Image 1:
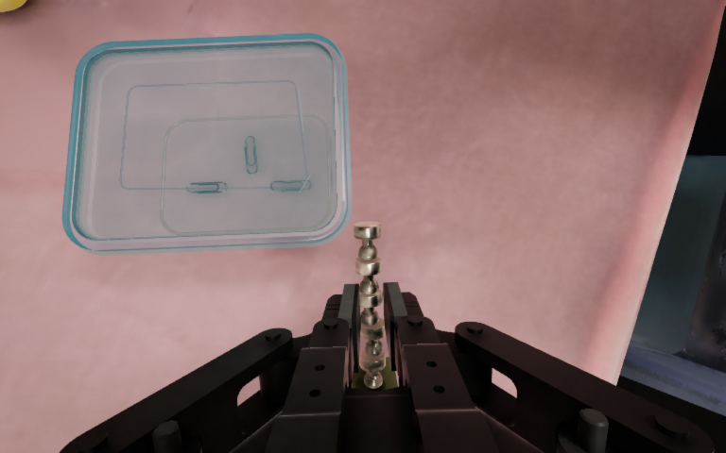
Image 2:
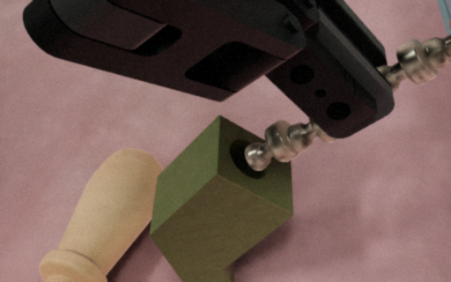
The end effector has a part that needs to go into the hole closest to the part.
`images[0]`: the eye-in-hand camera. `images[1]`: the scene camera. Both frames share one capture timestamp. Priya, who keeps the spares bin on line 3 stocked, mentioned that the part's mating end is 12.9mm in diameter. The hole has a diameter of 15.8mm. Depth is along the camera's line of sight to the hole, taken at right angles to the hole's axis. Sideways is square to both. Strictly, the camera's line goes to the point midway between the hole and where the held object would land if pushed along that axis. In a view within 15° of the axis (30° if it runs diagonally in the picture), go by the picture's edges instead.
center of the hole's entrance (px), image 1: [370, 386]
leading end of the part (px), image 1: [373, 384]
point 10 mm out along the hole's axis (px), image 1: [369, 371]
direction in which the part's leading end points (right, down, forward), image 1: [0.04, 0.98, 0.19]
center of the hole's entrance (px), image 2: [248, 158]
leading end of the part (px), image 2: [251, 160]
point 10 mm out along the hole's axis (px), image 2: [267, 141]
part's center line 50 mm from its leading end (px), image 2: [381, 84]
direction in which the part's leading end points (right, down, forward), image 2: [-0.74, 0.46, 0.49]
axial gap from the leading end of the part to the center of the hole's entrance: 1.5 mm
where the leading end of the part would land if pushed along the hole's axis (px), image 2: [248, 162]
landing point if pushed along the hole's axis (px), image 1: [373, 386]
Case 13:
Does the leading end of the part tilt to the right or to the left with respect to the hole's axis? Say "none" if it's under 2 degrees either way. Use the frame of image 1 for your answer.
none
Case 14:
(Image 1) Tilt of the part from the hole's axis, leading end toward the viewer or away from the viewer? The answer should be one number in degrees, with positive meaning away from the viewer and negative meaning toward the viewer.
-12
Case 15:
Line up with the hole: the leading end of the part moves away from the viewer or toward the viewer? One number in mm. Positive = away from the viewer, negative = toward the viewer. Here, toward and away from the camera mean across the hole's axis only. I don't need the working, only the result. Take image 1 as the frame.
-0.1
